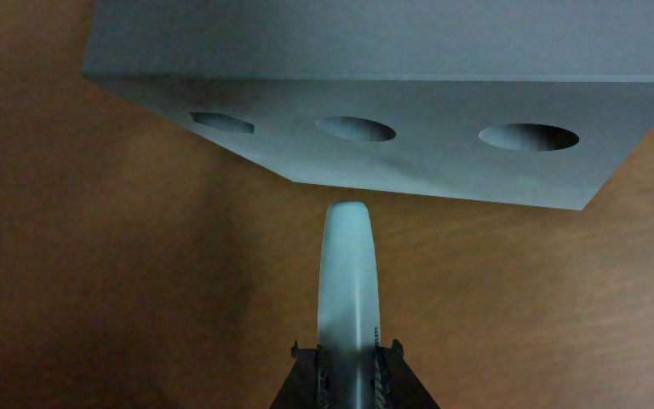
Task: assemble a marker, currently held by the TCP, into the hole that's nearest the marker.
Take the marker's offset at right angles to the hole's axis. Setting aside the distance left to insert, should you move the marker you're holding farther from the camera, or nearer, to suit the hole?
Nearer
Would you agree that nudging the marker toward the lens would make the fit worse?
No
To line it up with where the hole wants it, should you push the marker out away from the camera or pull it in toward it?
Pull in
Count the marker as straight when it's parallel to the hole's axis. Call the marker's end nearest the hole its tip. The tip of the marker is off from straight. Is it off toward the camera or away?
toward
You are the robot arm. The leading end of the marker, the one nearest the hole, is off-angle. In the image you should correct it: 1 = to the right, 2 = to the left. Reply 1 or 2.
1
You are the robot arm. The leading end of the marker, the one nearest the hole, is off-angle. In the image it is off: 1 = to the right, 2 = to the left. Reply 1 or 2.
2
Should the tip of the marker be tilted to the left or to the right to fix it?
The tip should be tilted to the right.
